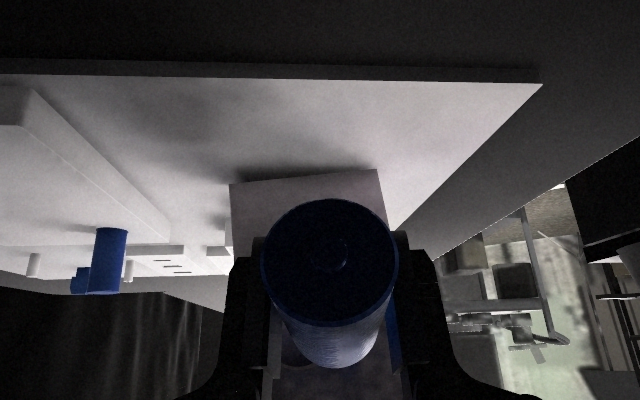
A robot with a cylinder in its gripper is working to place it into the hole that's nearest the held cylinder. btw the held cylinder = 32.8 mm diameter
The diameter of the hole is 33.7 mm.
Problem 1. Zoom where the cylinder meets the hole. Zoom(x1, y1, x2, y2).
zoom(260, 180, 480, 400)
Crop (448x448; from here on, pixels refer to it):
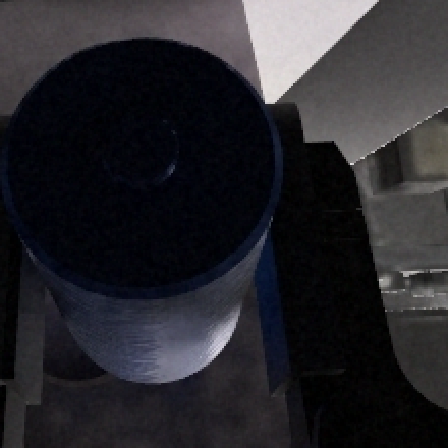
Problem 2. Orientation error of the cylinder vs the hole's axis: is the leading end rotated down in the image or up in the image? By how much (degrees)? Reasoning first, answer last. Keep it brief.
Leading end at [151, 286]
50 mm back along its center line: [142, 184]
If it were straight, that would be at [197, 270]
The difference has a component of 87.6 px up in the image
At about 8.3 px/mm, that's 87.6 / 8.3 = 10.6 mm
Its tail end leans asin(10.6 / 50) = 12° that way, so its leading end points down in the image
Answer: 12° down
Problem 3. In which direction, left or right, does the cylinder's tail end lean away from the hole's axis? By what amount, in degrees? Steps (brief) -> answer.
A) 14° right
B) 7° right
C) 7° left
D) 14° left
Leading end at [151, 286]
50 mm back along its center line: [142, 184]
If it were straight, that would be at [197, 270]
The difference has a component of 51.3 px left
At about 8.04 px/mm, that's 51.3 / 8.04 = 6.4 mm
Its tail end leans asin(6.4 / 50) = 7° that way, so its leading end points right
Answer: C
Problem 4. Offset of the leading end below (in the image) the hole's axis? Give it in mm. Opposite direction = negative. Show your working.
Leading end at [151, 286], hole at [79, 298]
Gap along the axis ≈ 21.2 mm
Pushed straight in, it lands at [139, 290]
Its miss has a component of 7.7 px up in the image
Scale that way ≈ 5.06 px/mm
Offset = 7.7 / 5.06 = 1.5 mm
Answer: -1.5
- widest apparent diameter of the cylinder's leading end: 183 px
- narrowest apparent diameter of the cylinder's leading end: 179 px
